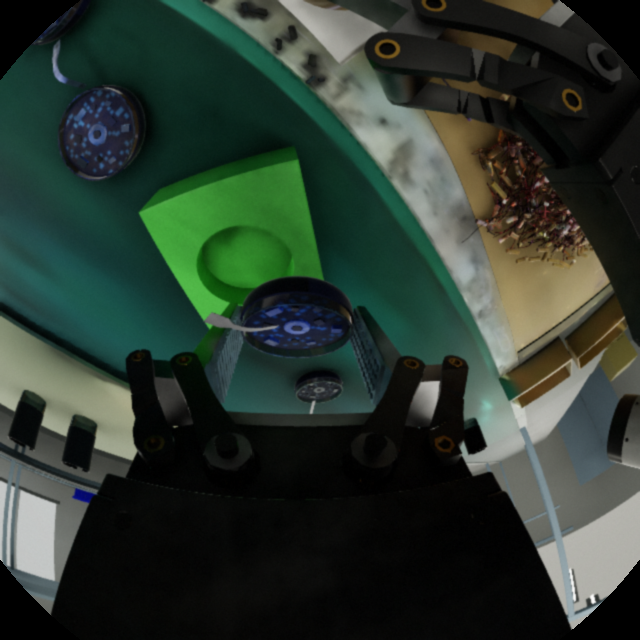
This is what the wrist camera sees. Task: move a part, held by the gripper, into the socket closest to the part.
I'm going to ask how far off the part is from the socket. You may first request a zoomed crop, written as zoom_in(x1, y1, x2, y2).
zoom_in(150, 110, 430, 390)
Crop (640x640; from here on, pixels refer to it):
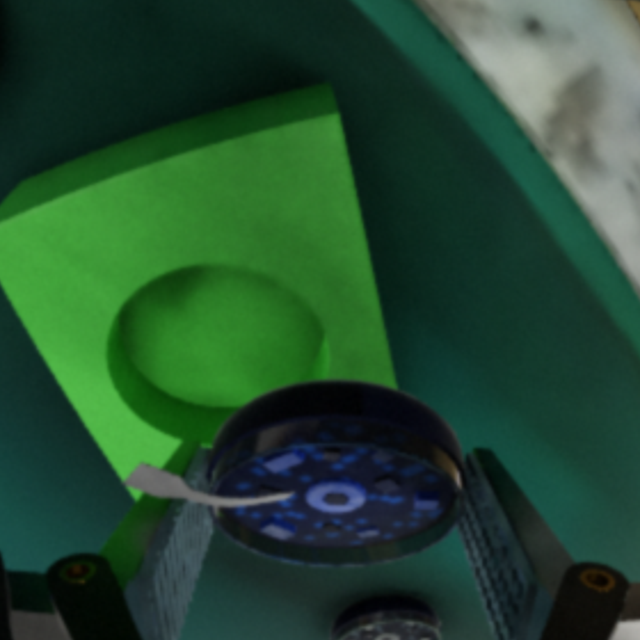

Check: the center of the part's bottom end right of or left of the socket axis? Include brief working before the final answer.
Leading end at (336, 448), socket at (216, 364)
Gap along the axis ≈ 32.3 mm
Pushed straight in, it lands at (328, 373)
Its miss has a component of 112.3 px right
Scale that way ≈ 3.34 px/mm
Offset = 112.3 / 3.34 = 33.6 mm
Answer: right

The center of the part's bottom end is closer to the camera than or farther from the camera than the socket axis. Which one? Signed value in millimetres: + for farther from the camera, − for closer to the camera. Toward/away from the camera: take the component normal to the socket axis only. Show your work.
Leading end at (336, 448), socket at (216, 364)
Gap along the axis ≈ 32.3 mm
Pushed straight in, it lands at (328, 373)
Its miss has a component of 9.5 px farther from the camera
Scale that way ≈ 2.66 px/mm
Offset = 9.5 / 2.66 = 3.6 mm
Answer: +3.6

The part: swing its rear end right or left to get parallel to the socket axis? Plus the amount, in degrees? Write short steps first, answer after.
Leading end at (336, 448)
30 mm back along its center line: (335, 551)
If it were straight, that would be at (346, 538)
The difference has a component of 9.1 px left
At about 4.19 px/mm, that's 9.1 / 4.19 = 2.2 mm
Its rear end leans asin(2.2 / 30) = 4° that way, so its leading end points right
Answer: 4° right

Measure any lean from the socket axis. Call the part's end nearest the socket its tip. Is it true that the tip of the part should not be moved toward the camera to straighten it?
Yes
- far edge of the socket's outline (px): (222, 445)
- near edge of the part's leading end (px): (345, 373)
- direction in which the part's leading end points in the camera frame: [-0.03, -0.85, 0.52]
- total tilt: 12°
